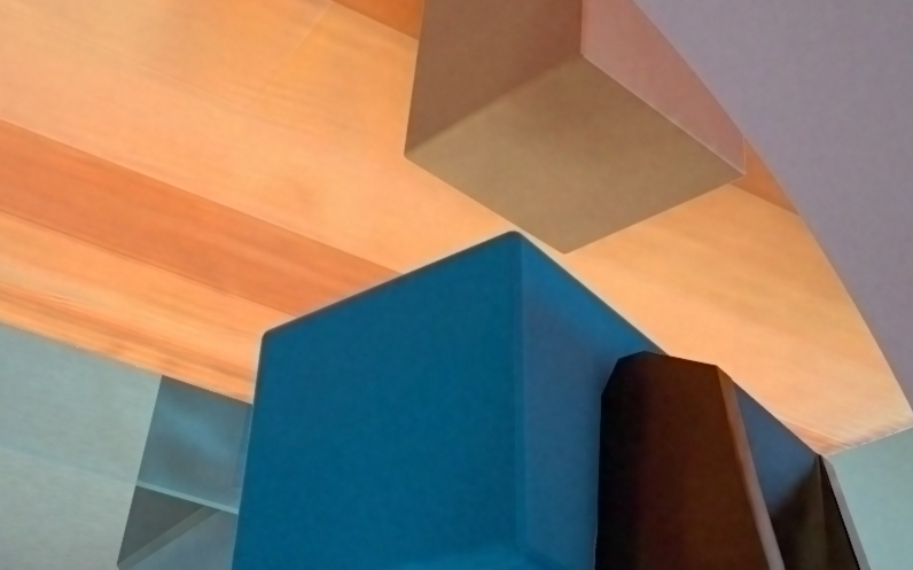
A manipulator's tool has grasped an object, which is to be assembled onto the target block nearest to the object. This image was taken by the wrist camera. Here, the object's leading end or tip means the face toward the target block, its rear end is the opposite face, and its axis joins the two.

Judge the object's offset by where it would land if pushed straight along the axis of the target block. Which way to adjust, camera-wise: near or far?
Far.
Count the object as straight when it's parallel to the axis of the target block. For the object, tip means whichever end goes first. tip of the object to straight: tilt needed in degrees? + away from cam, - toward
-3°
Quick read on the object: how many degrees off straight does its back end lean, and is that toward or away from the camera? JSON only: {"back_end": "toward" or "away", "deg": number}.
{"back_end": "toward", "deg": 3}
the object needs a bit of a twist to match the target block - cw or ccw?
ccw
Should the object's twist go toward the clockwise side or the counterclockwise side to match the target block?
counterclockwise
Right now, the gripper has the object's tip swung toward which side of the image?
Left
